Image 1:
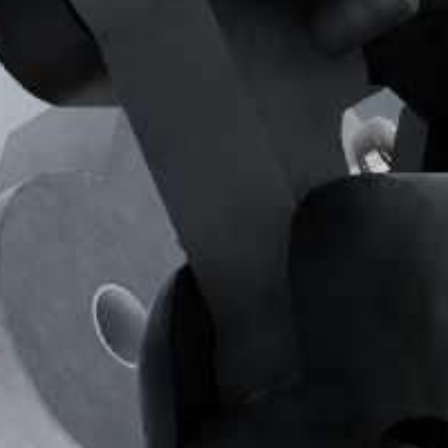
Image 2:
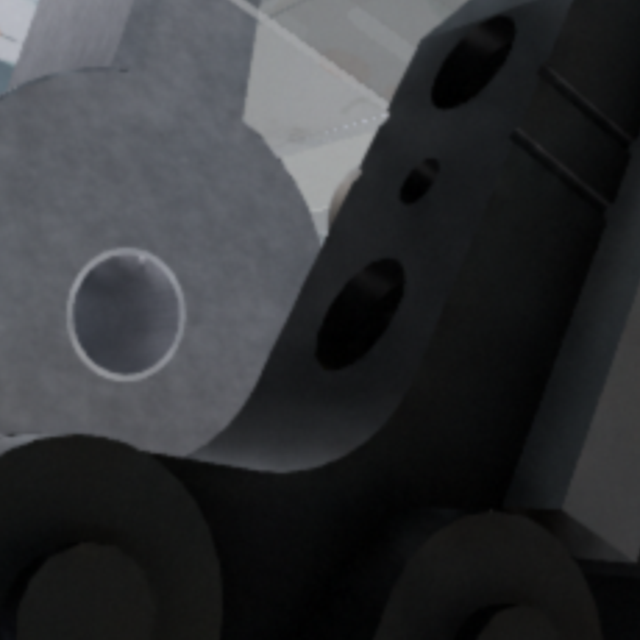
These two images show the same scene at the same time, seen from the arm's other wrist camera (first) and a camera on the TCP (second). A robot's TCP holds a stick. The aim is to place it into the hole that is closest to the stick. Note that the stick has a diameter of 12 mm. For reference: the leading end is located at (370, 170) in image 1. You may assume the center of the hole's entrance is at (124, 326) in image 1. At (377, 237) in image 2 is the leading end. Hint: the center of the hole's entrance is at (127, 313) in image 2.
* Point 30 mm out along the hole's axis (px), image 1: (274, 252)
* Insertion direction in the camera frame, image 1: [-0.84, 0.47, 0.28]
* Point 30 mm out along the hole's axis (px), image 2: (276, 295)
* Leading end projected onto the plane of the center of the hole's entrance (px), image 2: (103, 283)
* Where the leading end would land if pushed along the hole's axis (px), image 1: (110, 302)

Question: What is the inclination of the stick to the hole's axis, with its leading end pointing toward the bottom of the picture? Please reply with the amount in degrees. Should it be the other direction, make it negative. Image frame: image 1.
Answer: 4

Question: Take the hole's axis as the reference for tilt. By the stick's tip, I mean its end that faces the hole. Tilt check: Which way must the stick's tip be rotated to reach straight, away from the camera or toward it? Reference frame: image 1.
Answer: The tip must be rotated 7° away from the camera.

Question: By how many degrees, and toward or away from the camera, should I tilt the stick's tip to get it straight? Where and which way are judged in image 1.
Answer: 7 degrees, away from the camera.
